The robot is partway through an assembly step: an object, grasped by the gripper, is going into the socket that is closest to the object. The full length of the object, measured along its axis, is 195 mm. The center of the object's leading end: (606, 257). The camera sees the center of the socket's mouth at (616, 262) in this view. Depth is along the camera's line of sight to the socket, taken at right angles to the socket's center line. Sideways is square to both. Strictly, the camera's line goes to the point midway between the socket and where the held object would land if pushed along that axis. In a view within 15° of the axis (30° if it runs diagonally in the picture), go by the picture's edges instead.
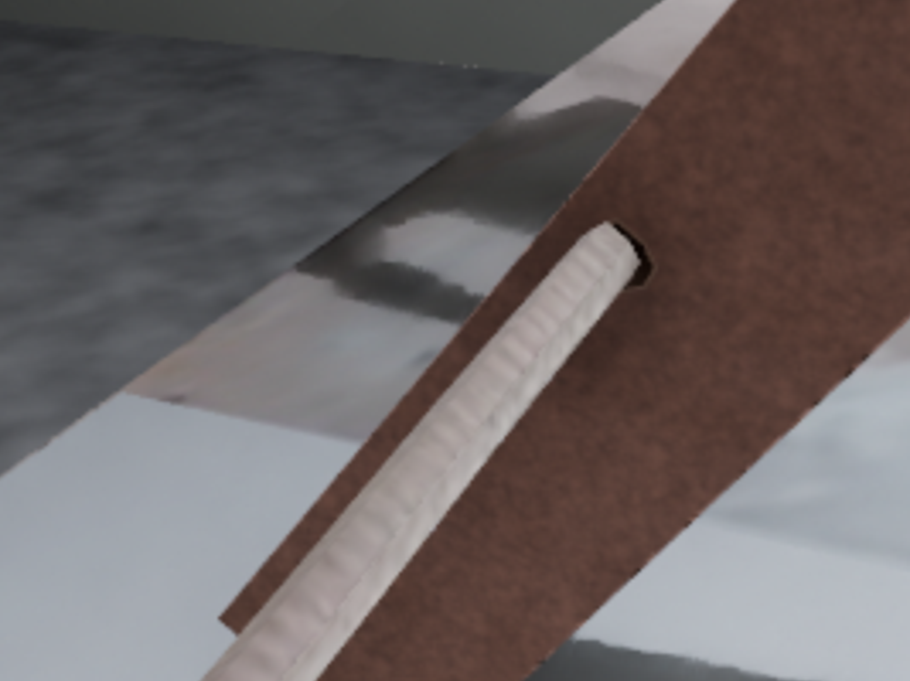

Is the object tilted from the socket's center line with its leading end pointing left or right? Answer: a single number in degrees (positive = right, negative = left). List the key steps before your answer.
Leading end at (606, 257)
50 mm back along its center line: (393, 512)
If it were straight, that would be at (392, 511)
The difference has a component of 1.0 px right
At about 12.77 px/mm, that's 1.0 / 12.77 = 0.1 mm
Its tail end leans asin(0.1 / 50) = 0° that way
So: 0

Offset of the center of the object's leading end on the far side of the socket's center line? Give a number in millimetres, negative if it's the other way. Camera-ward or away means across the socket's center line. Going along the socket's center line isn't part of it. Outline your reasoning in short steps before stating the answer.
Leading end at (606, 257), socket at (616, 262)
Gap along the axis ≈ 5.2 mm
Pushed straight in, it lands at (623, 237)
Its miss has a component of 23.5 px closer to the camera
Scale that way ≈ 8.19 px/mm
Offset = 23.5 / 8.19 = 2.9 mm
So: -2.9
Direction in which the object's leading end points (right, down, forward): [0.38, -0.42, 0.82]
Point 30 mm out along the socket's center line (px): (507, 393)
